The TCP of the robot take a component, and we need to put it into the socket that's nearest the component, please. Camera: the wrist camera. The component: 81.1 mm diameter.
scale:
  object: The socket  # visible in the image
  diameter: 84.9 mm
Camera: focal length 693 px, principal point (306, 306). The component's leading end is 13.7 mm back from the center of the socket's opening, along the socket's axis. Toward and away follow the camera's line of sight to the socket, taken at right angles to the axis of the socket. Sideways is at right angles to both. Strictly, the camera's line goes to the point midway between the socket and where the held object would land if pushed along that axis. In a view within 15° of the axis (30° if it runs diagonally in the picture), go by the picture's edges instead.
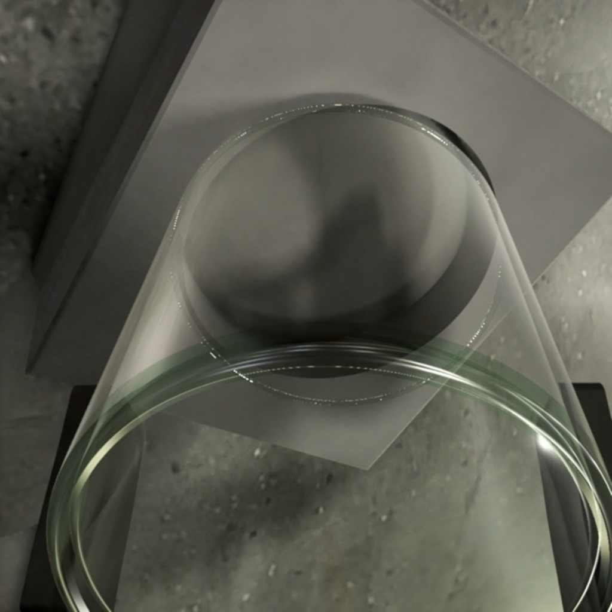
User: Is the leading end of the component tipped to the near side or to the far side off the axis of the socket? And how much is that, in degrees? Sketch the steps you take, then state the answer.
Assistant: Leading end at (336, 270)
50 mm back along its center line: (333, 397)
If it were straight, that would be at (396, 419)
The difference has a component of 36.2 px to the near side
At about 3.68 px/mm, that's 36.2 / 3.68 = 9.8 mm
Its tail end leans asin(9.8 / 50) = 11° that way, so its leading end points to the far side
So: Far side, 11 degrees
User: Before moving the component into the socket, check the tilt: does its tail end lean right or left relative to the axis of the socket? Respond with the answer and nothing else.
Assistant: Left
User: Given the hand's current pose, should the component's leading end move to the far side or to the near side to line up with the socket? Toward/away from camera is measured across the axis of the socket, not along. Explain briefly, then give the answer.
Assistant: Leading end at (336, 270), socket at (345, 259)
Gap along the axis ≈ 13.7 mm
Pushed straight in, it lands at (324, 241)
Its miss has a component of 25.4 px to the near side
Scale that way ≈ 3.12 px/mm
Offset = 25.4 / 3.12 = 8.1 mm
So: Far side
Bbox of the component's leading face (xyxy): [170, 102, 506, 402]
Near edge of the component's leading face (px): (276, 112)
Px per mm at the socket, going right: 3.8
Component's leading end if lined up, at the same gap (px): (357, 289)
